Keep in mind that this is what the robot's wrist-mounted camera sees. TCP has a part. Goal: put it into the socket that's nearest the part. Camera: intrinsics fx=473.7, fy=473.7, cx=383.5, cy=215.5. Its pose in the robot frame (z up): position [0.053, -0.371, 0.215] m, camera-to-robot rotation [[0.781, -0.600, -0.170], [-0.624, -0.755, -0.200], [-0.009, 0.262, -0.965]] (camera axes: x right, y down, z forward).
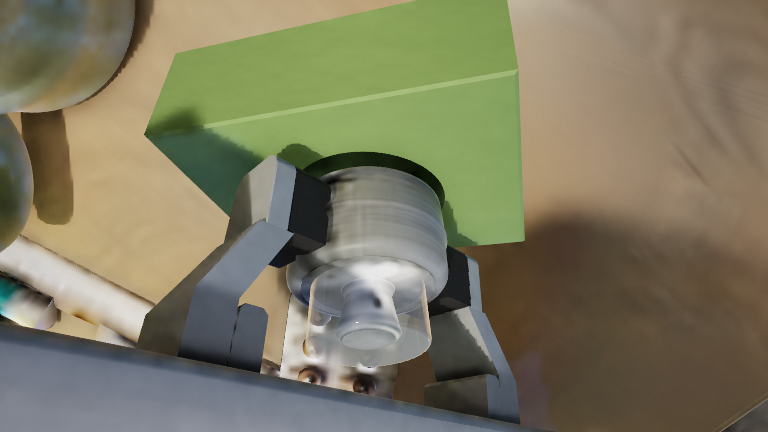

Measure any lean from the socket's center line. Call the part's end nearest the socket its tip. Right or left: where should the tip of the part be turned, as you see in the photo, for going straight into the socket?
right
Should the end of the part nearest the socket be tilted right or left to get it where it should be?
right
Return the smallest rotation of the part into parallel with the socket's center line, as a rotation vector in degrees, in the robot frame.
[1, -5, -3]
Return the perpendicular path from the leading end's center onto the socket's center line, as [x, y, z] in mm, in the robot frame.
[-0.1, -0.5, -0.4]
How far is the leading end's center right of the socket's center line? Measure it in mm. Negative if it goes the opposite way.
-0.3
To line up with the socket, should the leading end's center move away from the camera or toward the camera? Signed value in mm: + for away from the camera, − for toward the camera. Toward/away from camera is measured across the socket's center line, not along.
+0.6
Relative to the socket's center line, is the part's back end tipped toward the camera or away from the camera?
Toward
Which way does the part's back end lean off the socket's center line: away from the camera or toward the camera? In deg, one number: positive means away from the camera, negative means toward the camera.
-4
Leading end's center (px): (366, 212)
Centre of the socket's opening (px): (368, 199)
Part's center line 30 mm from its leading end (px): (369, 316)
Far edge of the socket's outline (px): (366, 236)
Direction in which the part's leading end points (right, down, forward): [-0.04, -0.82, 0.58]
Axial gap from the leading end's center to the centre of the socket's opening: 4.6 mm
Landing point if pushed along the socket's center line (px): (367, 198)
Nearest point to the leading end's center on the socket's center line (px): (367, 213)
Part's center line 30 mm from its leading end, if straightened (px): (360, 320)
